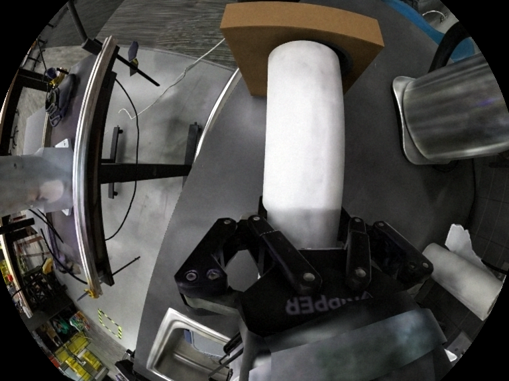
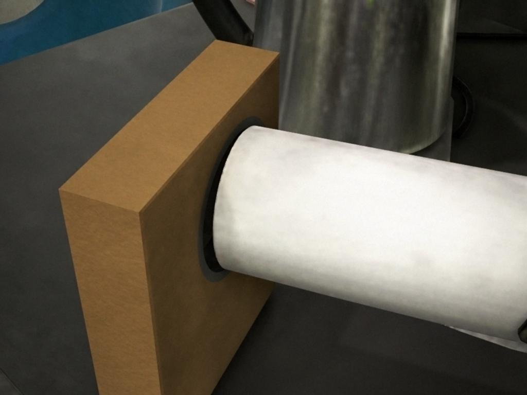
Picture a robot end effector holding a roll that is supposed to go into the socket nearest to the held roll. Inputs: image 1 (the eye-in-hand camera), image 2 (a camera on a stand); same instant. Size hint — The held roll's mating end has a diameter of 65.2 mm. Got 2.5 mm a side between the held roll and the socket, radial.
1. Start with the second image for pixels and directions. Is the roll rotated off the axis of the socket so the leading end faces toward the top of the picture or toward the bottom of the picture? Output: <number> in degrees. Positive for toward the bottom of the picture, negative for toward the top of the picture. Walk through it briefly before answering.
Leading end at [240, 197]
50 mm back along its center line: [349, 220]
If it were straight, that would be at [347, 226]
The difference has a component of 6.4 px toward the top of the picture
At about 2.34 px/mm, that's 6.4 / 2.34 = 2.7 mm
Its rear end leans asin(2.7 / 50) = 3° that way, so its leading end points toward the bottom of the picture
=> 3

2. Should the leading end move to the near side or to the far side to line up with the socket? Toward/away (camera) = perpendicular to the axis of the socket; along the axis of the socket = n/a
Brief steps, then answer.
The second image: leading end at [240, 197], socket at [236, 200]
The first image: leading end at [303, 62], socket at [313, 63]
Let g be the gap along the axis, d the offset away from the second image's camera, and s the offset downward in the second image
s ≈ -1.6 mm
In the second image it looks 1.6 mm out along the axis: 0.94 g + 0.34 d = 1.6
In the first image it looks -9.0 mm across the axis (right is positive): 0.65 d - 0.76 s = -9.0
Solving: g = 7.4 mm, d = -15.7 mm
=> Far side

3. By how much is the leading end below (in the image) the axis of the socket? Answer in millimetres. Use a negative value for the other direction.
-1.6

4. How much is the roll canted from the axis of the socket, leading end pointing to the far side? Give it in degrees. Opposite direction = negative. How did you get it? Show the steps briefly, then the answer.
If it were straight, the roll would be seen about 70° from end-on
It's seen about 72° from end-on
Its rear end leans 72 - 70 = 2° to the far side, so its leading end points to the near side
=> -2

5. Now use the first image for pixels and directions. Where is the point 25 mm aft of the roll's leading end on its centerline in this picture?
[304, 84]

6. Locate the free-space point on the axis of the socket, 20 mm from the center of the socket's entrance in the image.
[313, 80]

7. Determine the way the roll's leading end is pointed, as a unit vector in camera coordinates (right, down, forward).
[0.04, -0.99, -0.09]

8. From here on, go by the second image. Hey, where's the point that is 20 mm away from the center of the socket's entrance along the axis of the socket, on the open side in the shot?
[275, 210]

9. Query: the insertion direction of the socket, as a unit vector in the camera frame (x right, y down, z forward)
[-0.92, -0.25, 0.31]

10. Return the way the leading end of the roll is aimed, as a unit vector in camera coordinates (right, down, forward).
[-0.94, -0.20, 0.28]

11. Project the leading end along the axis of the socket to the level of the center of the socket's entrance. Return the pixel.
[225, 193]

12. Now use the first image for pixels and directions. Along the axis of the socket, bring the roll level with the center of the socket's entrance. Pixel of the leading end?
[303, 55]
